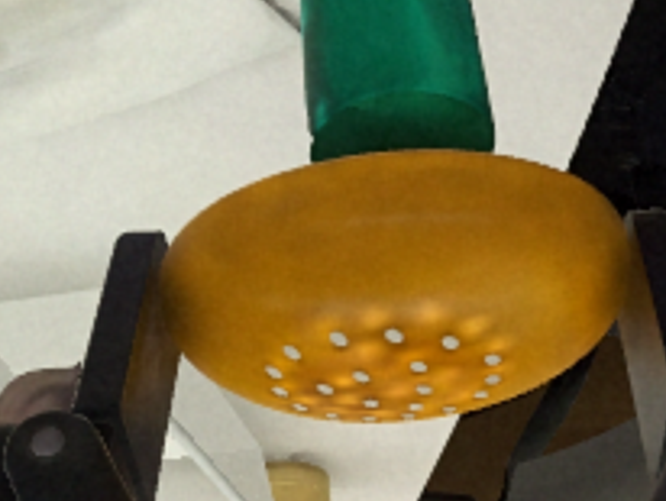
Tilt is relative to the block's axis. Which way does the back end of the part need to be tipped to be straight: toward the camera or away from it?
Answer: The back end needs to be tipped toward the camera.
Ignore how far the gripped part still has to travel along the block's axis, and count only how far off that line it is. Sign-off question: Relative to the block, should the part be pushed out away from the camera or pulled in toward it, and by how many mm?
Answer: In toward the camera, 2.9 mm
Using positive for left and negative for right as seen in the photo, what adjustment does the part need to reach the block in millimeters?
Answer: -3.6 mm
